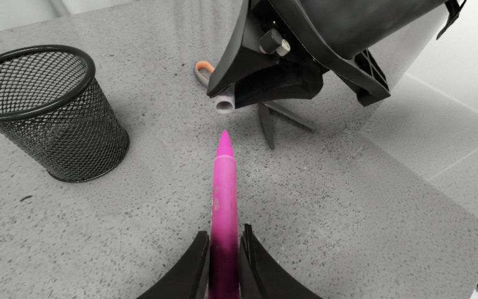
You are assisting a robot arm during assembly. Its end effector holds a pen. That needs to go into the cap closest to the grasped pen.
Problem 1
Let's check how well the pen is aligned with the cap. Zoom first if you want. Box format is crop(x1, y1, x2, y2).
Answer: crop(170, 80, 270, 180)
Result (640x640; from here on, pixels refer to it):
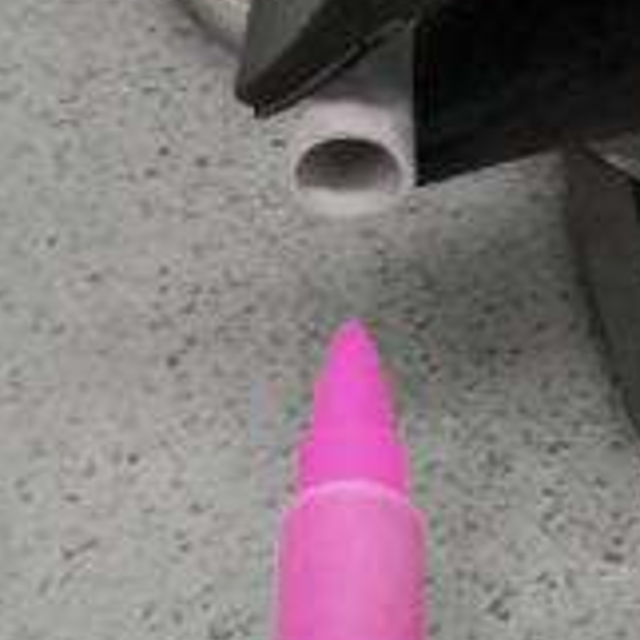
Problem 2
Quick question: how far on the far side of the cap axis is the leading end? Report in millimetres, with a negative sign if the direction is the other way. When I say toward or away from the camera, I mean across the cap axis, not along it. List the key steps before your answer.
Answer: Leading end at [351, 324], cap at [348, 175]
Gap along the axis ≈ 17.9 mm
Pushed straight in, it lands at [352, 206]
Its miss has a component of 30.6 px to the far side
Scale that way ≈ 5.88 px/mm
Offset = 30.6 / 5.88 = 5.2 mm
So: 5.2
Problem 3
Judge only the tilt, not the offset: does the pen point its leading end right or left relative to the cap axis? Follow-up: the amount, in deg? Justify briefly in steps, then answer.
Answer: Leading end at [351, 324]
30 mm back along its center line: [349, 559]
If it were straight, that would be at [350, 558]
The difference has a component of 0.6 px left
At about 9.86 px/mm, that's 0.6 / 9.86 = 0.1 mm
Its tail end leans asin(0.1 / 30) = 0° that way
So: 0°
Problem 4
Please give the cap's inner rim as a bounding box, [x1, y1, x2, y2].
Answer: [295, 136, 402, 212]
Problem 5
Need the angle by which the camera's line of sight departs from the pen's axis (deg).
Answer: 53°
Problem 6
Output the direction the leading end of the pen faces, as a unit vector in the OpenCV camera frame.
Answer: [-0.03, -0.84, 0.54]
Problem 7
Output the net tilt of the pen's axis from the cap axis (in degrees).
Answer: 1°
